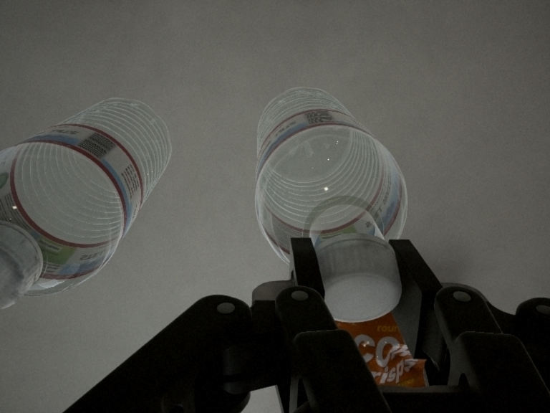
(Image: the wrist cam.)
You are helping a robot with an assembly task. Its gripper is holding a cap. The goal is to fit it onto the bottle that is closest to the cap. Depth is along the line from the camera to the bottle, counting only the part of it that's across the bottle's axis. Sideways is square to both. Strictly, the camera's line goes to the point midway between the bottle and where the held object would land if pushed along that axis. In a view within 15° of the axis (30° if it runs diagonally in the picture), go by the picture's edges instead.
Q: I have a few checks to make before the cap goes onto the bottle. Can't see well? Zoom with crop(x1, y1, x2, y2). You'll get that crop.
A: crop(230, 150, 430, 350)
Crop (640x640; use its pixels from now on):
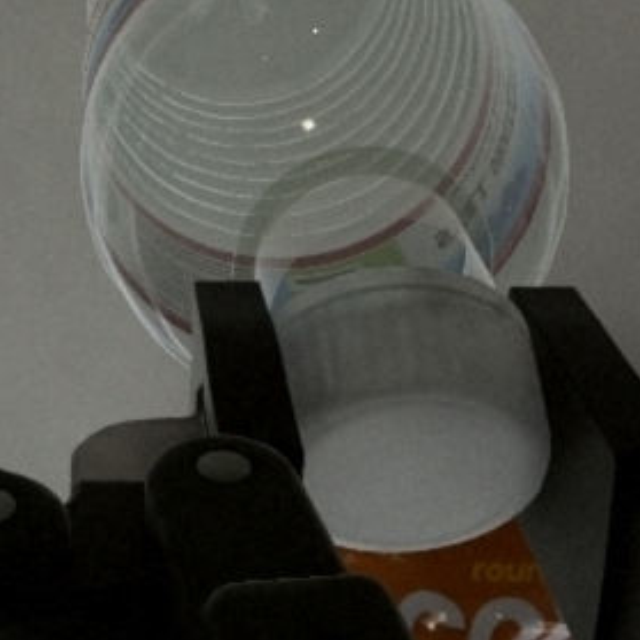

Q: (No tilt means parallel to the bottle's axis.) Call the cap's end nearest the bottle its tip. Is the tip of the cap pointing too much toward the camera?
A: Yes

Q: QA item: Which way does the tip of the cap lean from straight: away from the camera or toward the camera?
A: The tip leans 23° toward the camera.

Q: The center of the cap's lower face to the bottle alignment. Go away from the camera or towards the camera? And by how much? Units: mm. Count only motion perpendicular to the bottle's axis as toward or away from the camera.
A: 0 mm

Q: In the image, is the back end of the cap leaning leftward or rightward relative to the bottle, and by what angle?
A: Leftward, 10°

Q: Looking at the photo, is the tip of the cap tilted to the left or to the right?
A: To the right.

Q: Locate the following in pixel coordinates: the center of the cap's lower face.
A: (390, 359)

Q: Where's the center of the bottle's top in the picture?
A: (364, 274)

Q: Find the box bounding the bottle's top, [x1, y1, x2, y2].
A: [233, 151, 494, 391]

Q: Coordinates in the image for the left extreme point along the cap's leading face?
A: (255, 388)

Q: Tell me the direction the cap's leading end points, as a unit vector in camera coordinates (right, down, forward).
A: [-0.01, -0.70, 0.71]

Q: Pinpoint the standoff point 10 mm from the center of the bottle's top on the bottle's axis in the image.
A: (378, 311)

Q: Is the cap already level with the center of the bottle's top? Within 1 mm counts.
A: No

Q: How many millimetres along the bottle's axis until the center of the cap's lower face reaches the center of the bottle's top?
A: 21 mm

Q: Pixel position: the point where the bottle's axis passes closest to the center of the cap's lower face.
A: (395, 356)

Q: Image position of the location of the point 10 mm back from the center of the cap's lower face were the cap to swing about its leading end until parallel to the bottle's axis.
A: (407, 406)

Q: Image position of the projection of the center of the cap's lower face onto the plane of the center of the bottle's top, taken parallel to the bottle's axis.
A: (359, 277)

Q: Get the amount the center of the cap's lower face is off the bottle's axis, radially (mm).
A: 1 mm
